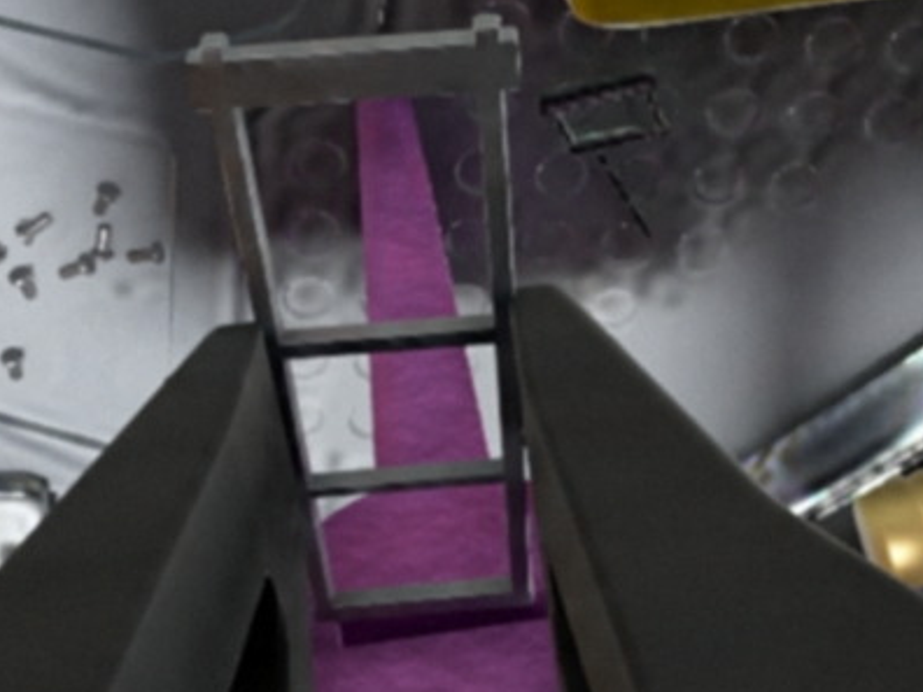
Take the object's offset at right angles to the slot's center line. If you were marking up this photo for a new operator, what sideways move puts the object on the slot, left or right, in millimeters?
Right, 1.8 mm

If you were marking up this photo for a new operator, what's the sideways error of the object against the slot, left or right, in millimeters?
Left, 1.8 mm

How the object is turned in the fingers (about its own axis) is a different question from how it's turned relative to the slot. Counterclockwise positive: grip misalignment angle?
-5°

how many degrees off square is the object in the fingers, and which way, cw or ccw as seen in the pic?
5° cw

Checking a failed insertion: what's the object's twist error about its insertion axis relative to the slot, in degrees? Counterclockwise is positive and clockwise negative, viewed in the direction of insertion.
-7°
